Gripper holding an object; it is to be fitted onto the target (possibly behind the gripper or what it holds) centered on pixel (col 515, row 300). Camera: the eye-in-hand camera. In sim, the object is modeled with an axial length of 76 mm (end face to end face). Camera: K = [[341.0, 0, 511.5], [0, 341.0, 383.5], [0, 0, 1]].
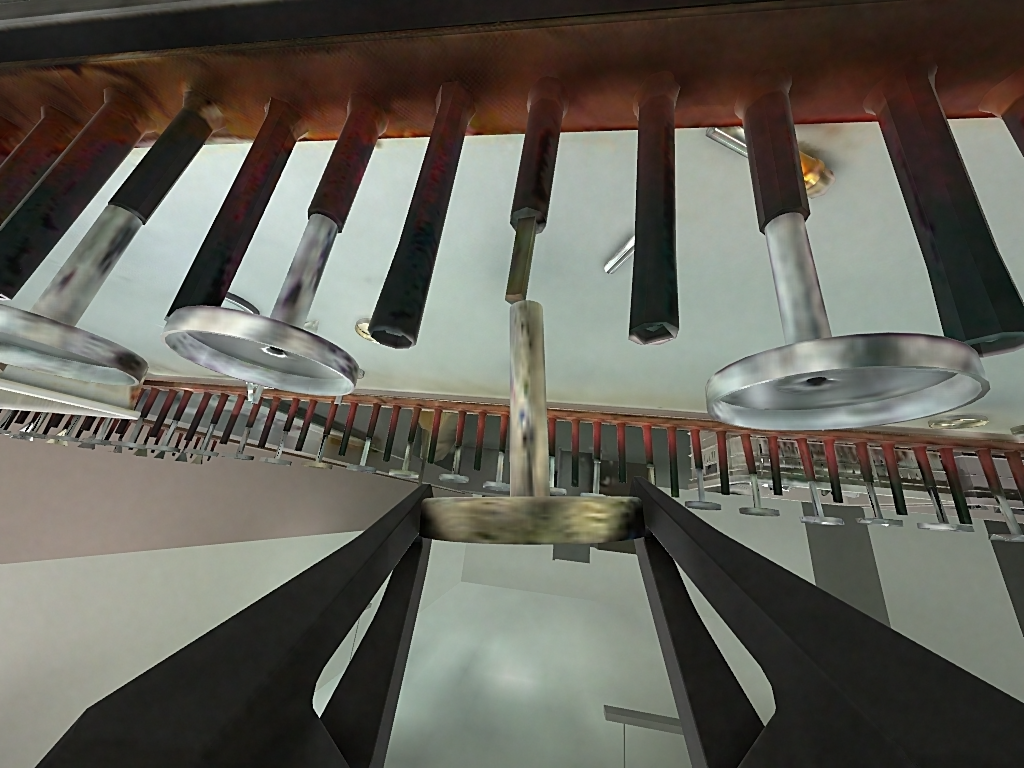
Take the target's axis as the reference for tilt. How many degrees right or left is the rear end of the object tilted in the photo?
6° right.

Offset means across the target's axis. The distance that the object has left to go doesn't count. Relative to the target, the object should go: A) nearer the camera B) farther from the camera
B

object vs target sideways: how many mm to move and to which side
4.5 mm, left

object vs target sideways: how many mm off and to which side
4.5 mm, right
